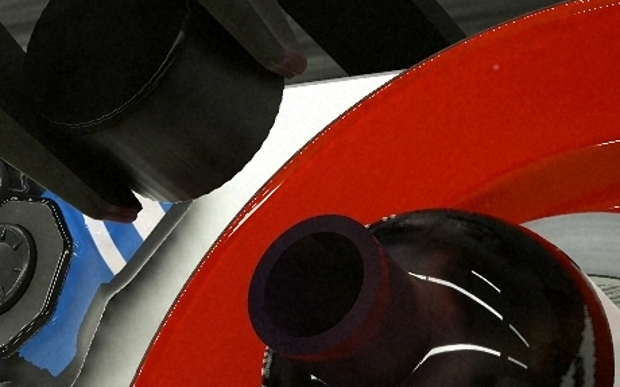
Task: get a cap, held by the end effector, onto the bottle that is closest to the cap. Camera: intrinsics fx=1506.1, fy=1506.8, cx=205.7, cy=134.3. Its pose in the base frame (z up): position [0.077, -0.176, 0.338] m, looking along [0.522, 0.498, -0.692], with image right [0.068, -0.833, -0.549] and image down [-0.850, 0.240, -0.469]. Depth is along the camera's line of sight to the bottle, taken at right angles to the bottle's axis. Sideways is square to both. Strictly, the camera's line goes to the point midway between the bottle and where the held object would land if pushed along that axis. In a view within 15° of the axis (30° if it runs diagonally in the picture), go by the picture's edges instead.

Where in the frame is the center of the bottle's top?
(312, 283)

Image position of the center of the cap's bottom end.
(198, 109)

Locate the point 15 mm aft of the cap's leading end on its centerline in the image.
(128, 56)

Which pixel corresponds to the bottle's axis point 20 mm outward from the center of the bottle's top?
(238, 224)

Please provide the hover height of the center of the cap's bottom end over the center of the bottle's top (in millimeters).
35.7 mm

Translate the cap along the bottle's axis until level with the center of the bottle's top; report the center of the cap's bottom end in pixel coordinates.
(333, 226)

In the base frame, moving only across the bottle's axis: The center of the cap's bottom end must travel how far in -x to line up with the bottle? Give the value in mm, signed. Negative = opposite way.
8.5

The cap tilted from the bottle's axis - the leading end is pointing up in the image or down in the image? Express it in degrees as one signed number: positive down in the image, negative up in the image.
-3

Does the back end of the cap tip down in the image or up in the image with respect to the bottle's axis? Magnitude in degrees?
down, 3°

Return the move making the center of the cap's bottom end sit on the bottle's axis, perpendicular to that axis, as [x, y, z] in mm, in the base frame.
[-8.5, 3.3, 0.0]

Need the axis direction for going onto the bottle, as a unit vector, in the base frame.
[0.00, 0.00, -1.00]

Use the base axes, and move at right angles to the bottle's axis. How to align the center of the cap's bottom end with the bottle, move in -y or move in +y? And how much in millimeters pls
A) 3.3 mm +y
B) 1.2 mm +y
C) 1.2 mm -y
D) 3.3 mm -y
A

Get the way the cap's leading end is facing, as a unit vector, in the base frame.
[0.05, -0.02, -1.00]
